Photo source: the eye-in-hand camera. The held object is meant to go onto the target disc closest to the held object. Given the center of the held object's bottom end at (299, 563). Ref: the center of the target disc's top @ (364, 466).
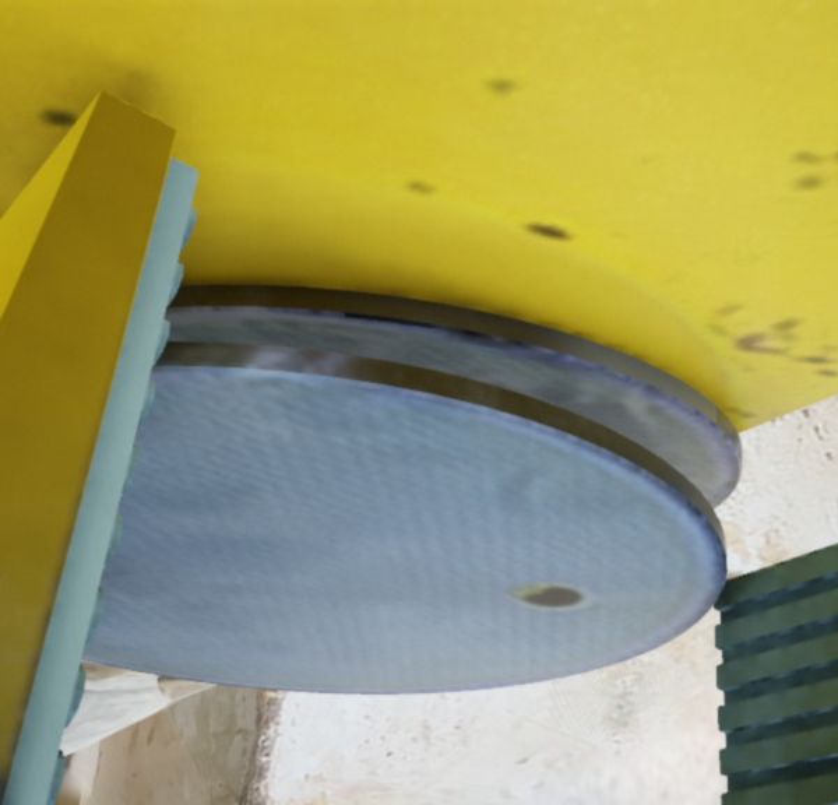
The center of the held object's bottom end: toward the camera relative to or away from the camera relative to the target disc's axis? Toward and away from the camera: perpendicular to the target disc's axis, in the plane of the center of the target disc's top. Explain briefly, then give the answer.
Leading end at (299, 563), target disc at (364, 466)
Gap along the axis ≈ 14.5 mm
Pushed straight on, it lands at (317, 431)
Its miss has a component of 29.7 px toward the camera
Scale that way ≈ 2.57 px/mm
Offset = 29.7 / 2.57 = 11.6 mm
Answer: Toward
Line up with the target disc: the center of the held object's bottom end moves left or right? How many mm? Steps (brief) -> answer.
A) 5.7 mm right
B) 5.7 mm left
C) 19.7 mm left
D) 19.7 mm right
Leading end at (299, 563), target disc at (364, 466)
Gap along the axis ≈ 14.5 mm
Pushed straight on, it lands at (317, 431)
Its miss has a component of 50.6 px left
Scale that way ≈ 8.95 px/mm
Offset = 50.6 / 8.95 = 5.7 mm
Answer: A
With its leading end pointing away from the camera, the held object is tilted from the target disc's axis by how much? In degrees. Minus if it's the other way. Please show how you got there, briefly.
Leading end at (299, 563)
10 mm back along its center line: (288, 657)
If it were straight, that would be at (286, 660)
The difference has a component of 1.9 px toward the camera
At about 1.23 px/mm, that's 1.9 / 1.23 = 1.5 mm
Its rear end leans asin(1.5 / 10) = 9° that way, so its leading end points away from the camera
Answer: 9
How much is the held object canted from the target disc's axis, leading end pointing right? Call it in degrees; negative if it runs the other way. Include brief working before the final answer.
Leading end at (299, 563)
10 mm back along its center line: (288, 657)
If it were straight, that would be at (286, 660)
The difference has a component of 1.3 px right
At about 10.12 px/mm, that's 1.3 / 10.12 = 0.1 mm
Its rear end leans asin(0.1 / 10) = 1° that way, so its leading end points left
Answer: -1
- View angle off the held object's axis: 70 degrees
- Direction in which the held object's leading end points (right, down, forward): [0.02, -0.88, 0.48]
